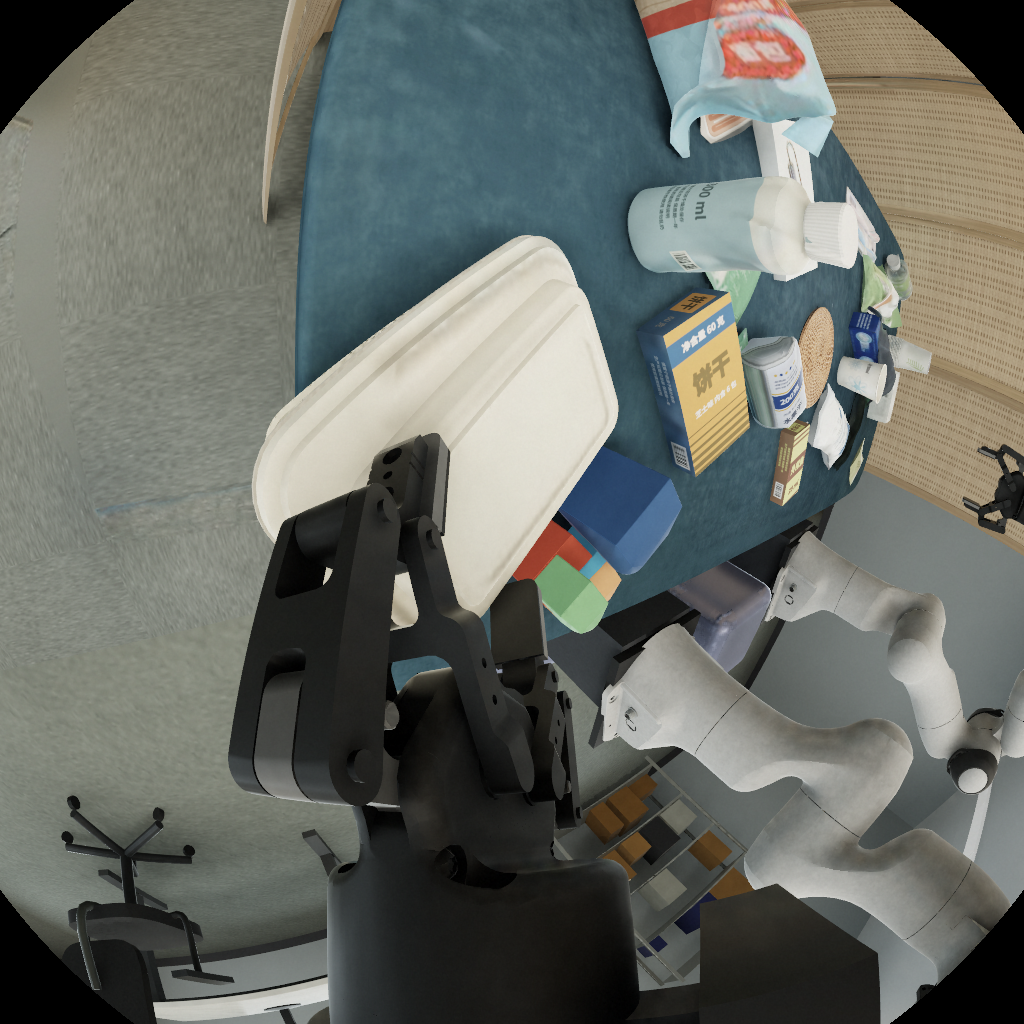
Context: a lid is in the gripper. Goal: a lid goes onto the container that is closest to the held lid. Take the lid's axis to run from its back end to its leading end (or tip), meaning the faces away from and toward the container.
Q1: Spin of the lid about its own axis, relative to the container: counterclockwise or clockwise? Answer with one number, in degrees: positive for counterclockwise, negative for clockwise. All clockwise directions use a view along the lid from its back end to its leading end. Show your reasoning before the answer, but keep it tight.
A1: Across its leading end, its midline runs from [413, 302] to [524, 517]
Matched to the container, that would run from [407, 306] to [527, 513]
So it's rolled about 3° clockwise
Answer: -3

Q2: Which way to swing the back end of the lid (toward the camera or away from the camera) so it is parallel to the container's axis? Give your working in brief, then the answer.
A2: Leading end at [477, 426]
20 mm back along its center line: [510, 431]
If it were straight, that would be at [499, 438]
The difference has a component of 7.1 px away from the camera
At about 1.96 px/mm, that's 7.1 / 1.96 = 3.6 mm
Its back end leans asin(3.6 / 20) = 10° that way, so its leading end points toward the camera
Answer: toward

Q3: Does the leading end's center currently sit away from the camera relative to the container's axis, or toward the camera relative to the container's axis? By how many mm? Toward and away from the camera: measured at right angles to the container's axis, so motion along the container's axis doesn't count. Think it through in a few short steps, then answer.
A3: Leading end at [477, 426], container at [450, 407]
Gap along the axis ≈ 39.7 mm
Pushed straight on, it lands at [441, 407]
Its miss has a component of 7.9 px toward the camera
Scale that way ≈ 1.68 px/mm
Offset = 7.9 / 1.68 = 4.7 mm
Answer: 4.7 mm toward

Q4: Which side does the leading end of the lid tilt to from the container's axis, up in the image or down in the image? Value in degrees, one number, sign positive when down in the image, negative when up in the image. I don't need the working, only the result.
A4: 15

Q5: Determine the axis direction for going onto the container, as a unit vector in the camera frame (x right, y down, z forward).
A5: [-0.53, -0.41, 0.74]

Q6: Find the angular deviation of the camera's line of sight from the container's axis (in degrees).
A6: 28

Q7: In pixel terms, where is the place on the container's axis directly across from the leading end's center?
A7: [487, 426]
